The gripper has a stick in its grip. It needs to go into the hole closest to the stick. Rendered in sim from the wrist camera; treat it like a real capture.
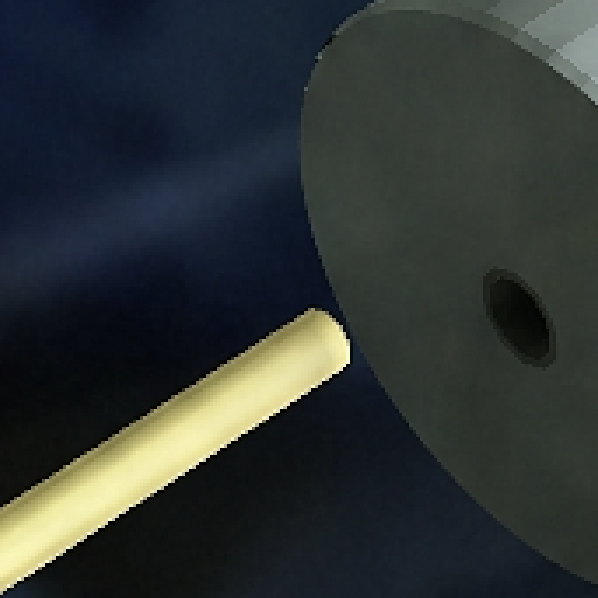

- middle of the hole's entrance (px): (519, 318)
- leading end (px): (327, 338)
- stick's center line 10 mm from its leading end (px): (192, 429)
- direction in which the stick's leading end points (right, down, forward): [0.79, -0.54, 0.29]
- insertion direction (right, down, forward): [0.81, -0.55, 0.21]
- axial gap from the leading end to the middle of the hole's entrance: 12.6 mm
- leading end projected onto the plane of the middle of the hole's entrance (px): (497, 225)
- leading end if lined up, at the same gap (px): (353, 430)
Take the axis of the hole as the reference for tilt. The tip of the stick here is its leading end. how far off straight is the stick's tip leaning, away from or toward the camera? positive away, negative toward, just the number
+4.6°
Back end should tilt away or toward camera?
away
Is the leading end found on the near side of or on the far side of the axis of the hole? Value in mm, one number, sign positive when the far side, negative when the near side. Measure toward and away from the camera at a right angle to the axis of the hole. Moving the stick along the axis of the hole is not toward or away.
-3.7
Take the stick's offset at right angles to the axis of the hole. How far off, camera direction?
3.7 mm too close to the camera.
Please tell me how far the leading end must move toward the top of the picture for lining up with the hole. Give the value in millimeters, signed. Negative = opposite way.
-5.2
